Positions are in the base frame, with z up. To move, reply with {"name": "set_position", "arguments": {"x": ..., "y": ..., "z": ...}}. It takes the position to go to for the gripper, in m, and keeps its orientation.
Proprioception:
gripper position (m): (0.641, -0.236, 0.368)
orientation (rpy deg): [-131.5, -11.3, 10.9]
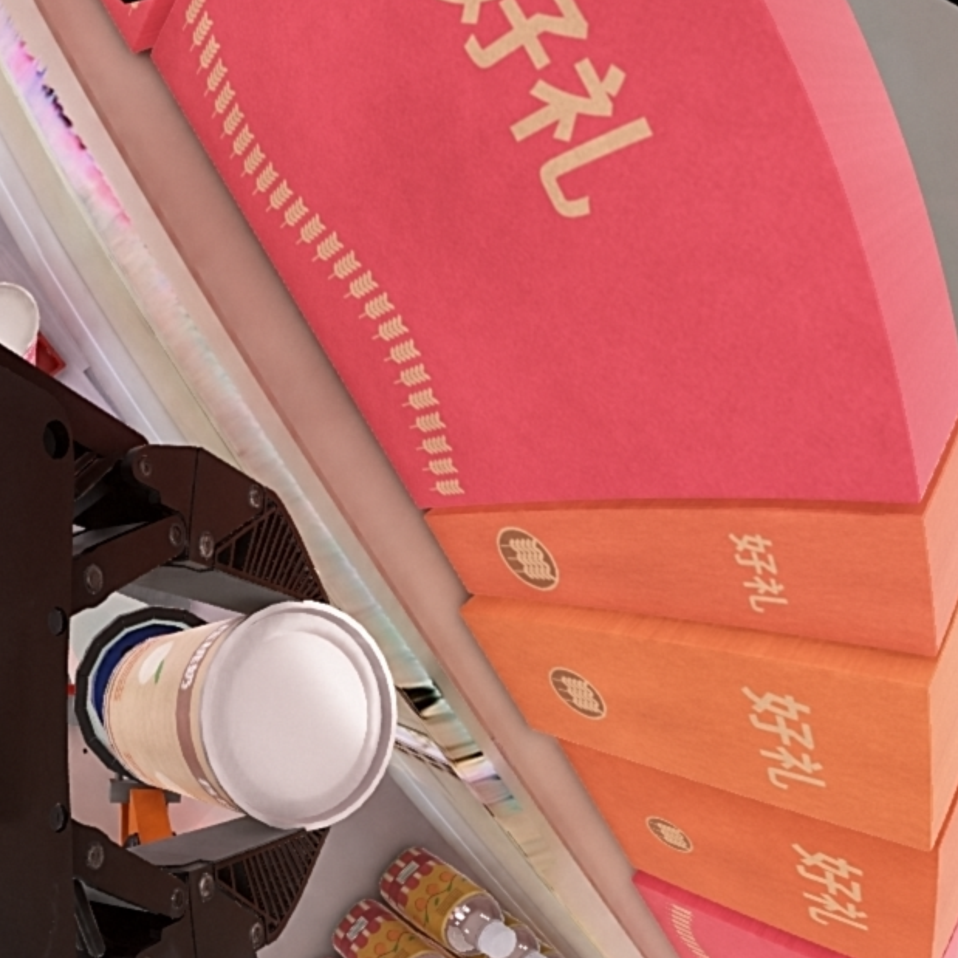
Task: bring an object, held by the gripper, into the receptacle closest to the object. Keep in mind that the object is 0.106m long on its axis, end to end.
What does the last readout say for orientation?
[-131.5, -11.3, 10.9]
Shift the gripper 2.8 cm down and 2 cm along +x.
{"name": "set_position", "arguments": {"x": 0.661, "y": -0.236, "z": 0.340}}
